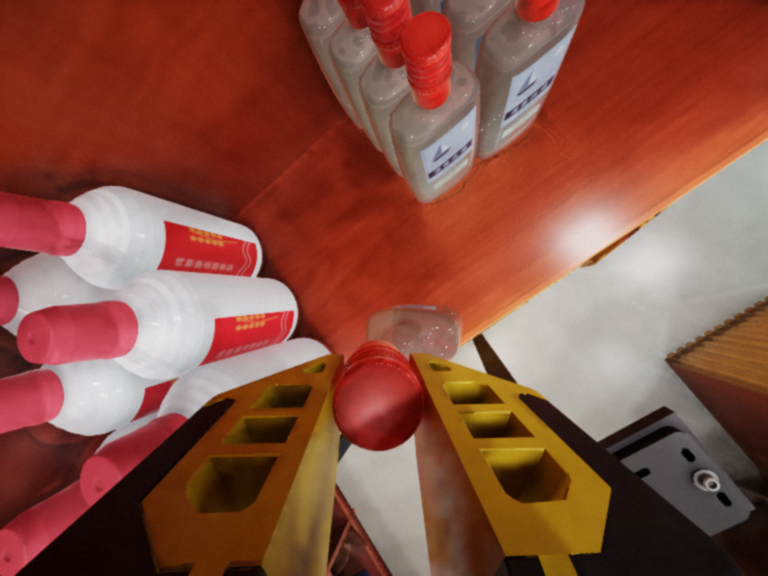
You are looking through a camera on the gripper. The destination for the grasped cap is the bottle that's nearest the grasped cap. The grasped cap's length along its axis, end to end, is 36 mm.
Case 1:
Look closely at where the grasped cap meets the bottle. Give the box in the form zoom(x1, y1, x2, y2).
zoom(300, 320, 480, 500)
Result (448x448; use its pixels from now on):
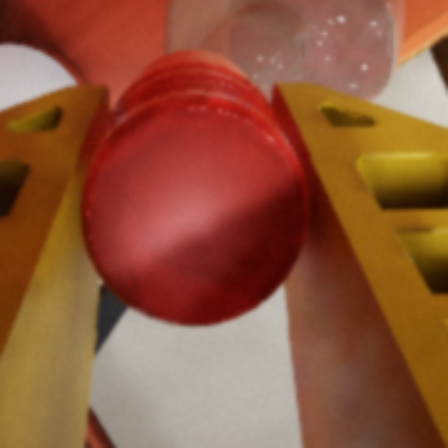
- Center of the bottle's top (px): [242, 68]
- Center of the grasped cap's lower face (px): [191, 119]
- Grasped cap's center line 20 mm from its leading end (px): [193, 161]
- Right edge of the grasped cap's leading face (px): [261, 119]
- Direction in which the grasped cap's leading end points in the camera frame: [-0.03, 0.03, 1.00]
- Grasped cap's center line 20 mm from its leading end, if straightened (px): [148, 162]
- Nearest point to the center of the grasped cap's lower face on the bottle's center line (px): [202, 107]
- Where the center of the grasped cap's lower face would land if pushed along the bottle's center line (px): [233, 78]
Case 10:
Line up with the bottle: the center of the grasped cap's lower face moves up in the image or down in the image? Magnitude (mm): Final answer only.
2 mm up
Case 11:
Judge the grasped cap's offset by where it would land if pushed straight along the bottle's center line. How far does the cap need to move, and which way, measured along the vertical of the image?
2 mm toward the top
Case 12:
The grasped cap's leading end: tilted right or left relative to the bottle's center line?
Left
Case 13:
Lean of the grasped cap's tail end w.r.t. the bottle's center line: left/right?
Right
